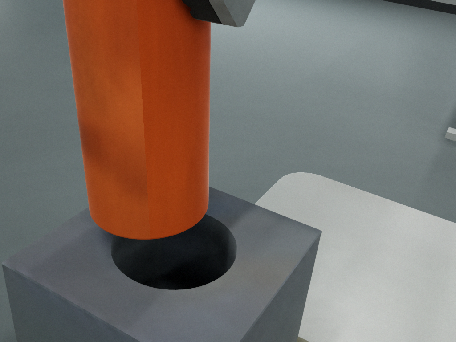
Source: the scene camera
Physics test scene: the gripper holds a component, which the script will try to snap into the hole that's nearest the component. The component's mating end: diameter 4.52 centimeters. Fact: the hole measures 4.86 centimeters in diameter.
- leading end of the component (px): (149, 204)
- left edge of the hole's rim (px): (110, 244)
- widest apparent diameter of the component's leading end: 119 px
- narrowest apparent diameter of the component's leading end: 64 px
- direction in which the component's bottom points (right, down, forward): [-0.03, 0.87, 0.49]
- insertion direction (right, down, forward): [-0.09, 0.86, 0.51]
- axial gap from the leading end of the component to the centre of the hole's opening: 15 mm
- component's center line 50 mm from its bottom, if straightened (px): (152, 82)
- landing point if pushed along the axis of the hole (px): (149, 235)

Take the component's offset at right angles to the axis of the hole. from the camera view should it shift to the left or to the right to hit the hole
to the right

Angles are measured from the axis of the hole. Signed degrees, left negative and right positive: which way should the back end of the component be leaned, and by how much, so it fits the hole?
+3°

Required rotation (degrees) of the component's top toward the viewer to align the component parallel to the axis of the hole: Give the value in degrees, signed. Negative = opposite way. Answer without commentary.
2

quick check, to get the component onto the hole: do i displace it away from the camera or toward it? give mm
toward the camera, 6 mm

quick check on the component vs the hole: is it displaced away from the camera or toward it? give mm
away from the camera, 6 mm
